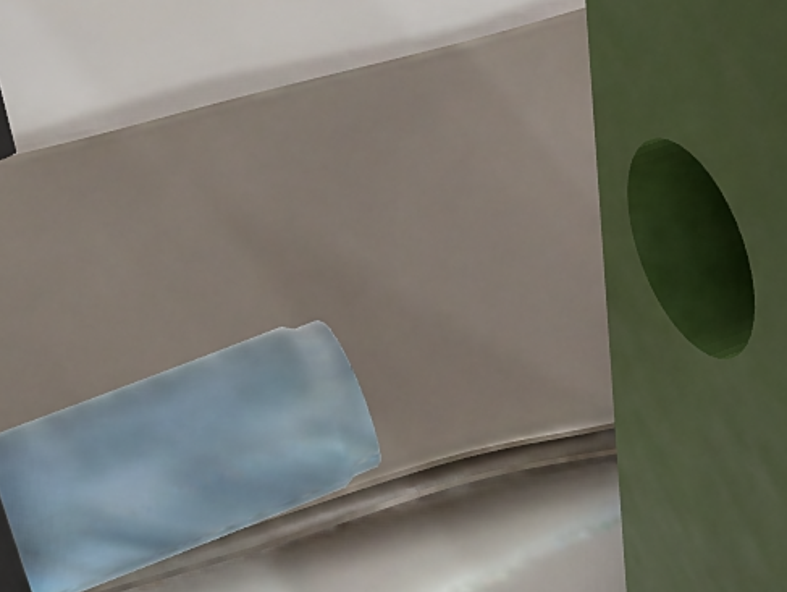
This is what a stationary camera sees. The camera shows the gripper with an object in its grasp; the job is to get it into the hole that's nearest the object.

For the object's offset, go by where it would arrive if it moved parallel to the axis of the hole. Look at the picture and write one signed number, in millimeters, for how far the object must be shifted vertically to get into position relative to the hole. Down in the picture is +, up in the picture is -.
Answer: -1.9 mm

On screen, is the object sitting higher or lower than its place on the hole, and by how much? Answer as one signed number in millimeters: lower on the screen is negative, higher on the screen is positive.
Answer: -1.9 mm

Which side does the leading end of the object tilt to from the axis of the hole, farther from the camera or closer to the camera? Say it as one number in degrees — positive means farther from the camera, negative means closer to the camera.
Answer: -7

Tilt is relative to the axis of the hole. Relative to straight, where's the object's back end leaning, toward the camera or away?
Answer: It's leaning away from the camera.

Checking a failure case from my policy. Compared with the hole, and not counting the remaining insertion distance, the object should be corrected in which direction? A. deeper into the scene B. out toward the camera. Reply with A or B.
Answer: B

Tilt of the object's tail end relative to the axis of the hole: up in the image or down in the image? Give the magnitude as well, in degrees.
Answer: 1° down

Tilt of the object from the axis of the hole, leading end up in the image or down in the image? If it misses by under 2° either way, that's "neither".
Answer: neither

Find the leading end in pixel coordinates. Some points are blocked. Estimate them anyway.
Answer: [352, 391]

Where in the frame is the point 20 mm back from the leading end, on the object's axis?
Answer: [142, 473]

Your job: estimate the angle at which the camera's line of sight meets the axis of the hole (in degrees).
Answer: 64

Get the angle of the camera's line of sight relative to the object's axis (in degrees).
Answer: 78

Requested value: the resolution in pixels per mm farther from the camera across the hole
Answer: 4.8

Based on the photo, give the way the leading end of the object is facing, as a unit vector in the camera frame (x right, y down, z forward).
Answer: [0.89, -0.36, 0.28]

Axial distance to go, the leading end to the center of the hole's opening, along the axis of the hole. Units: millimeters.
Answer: 33.1 mm

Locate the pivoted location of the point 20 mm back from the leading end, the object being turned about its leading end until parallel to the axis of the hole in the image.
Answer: [145, 466]

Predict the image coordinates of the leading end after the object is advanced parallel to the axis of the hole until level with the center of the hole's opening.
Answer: [670, 277]
